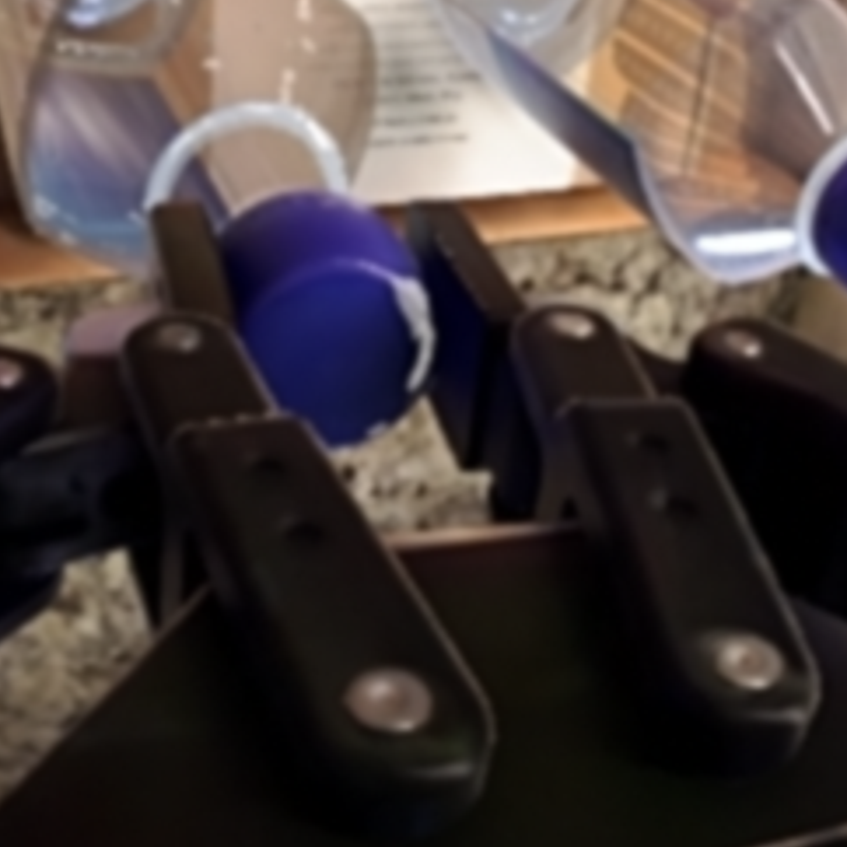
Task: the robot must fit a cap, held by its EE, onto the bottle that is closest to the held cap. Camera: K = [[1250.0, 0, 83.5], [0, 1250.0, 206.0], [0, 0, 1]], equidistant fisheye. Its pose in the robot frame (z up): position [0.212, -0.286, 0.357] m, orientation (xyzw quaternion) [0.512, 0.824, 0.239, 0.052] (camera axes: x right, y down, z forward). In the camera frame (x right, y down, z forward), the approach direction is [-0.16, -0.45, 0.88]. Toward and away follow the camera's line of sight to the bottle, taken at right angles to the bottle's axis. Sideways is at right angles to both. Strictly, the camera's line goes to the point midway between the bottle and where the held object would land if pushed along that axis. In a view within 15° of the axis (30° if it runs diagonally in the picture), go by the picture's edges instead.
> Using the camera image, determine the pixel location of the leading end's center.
[300, 286]

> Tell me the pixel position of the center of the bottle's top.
[280, 256]

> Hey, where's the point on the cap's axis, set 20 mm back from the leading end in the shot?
[331, 356]

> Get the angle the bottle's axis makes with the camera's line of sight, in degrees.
34 deg

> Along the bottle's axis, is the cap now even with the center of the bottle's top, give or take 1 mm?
no

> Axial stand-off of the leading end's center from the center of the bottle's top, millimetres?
13.0 mm

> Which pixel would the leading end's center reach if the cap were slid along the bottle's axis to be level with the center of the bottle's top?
[273, 241]

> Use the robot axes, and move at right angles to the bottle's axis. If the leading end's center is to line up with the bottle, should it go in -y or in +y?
+y

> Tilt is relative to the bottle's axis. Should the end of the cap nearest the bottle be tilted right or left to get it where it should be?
left

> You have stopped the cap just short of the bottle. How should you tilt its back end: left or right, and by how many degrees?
Right, 3°

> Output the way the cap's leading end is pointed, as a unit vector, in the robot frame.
[0.02, 0.14, -0.99]

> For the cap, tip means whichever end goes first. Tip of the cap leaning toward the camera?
No

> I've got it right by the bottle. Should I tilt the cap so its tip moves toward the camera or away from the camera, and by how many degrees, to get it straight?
Tip toward the camera, 8°

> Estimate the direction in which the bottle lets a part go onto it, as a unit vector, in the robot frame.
[0.00, 0.00, -1.00]

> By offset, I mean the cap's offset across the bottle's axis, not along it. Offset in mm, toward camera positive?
2.9 mm

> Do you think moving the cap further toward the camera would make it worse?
Yes

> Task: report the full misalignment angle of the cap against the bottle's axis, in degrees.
8 deg
